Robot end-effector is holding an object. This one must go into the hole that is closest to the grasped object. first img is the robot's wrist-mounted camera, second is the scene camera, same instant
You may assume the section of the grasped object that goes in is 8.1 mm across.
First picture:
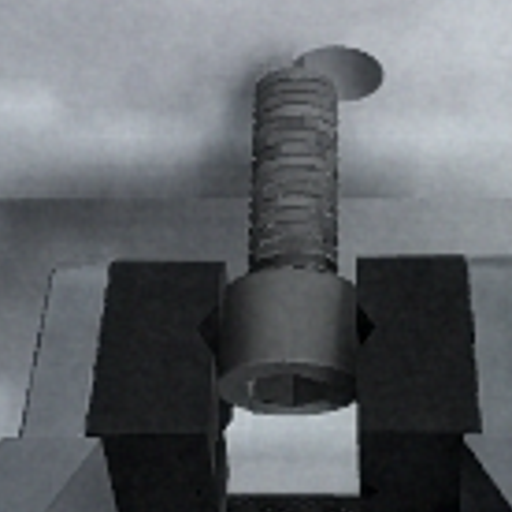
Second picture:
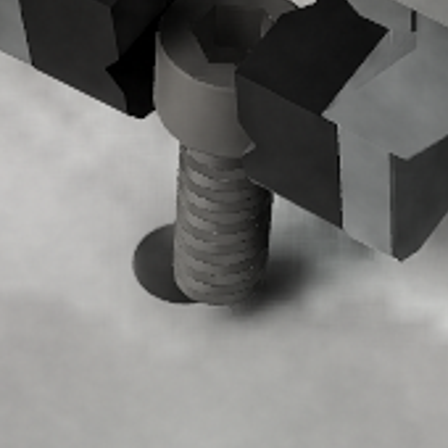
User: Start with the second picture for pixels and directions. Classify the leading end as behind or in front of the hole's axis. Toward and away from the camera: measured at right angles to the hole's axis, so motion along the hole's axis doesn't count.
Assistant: in front
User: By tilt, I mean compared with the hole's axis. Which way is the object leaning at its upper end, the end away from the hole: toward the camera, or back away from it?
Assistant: Back away from it
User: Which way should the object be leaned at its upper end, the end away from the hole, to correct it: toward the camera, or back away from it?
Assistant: Toward the camera
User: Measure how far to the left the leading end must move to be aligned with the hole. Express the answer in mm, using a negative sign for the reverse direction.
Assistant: +3.0
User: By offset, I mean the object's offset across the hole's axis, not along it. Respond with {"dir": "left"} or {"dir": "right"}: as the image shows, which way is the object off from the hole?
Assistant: {"dir": "right"}
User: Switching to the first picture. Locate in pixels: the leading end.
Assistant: [296, 90]
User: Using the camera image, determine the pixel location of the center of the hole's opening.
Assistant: [336, 76]
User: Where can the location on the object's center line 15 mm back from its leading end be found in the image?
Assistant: [293, 238]
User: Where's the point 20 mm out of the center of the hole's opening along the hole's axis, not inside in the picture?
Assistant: [333, 264]
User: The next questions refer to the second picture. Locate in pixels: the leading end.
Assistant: [219, 271]
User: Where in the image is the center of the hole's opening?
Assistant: [185, 261]
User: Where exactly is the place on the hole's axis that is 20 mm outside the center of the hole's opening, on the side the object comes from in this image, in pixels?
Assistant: [184, 114]
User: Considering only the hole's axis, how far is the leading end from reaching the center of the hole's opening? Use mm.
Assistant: 1.9 mm
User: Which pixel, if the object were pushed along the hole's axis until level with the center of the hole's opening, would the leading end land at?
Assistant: [219, 284]
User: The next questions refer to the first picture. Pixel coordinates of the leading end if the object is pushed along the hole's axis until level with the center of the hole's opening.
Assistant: [297, 73]
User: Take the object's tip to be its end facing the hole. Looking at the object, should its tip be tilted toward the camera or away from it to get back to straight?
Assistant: away
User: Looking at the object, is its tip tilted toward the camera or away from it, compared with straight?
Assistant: toward
